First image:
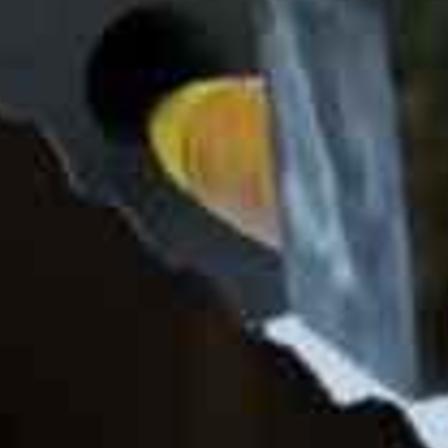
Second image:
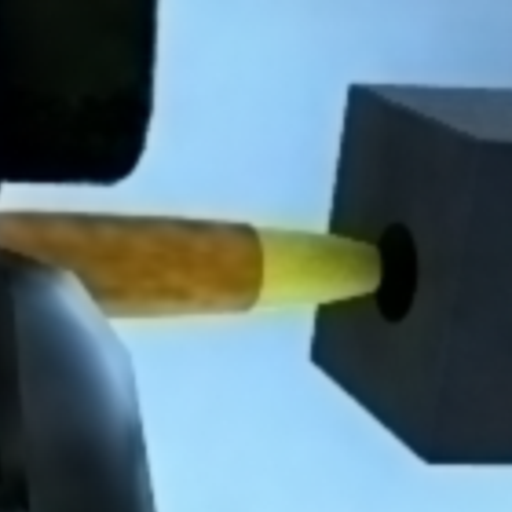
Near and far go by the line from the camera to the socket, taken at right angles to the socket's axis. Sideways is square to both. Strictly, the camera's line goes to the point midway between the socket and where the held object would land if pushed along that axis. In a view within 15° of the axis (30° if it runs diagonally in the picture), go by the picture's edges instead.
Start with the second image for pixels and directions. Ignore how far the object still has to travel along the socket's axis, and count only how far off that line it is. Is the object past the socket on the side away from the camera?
Yes
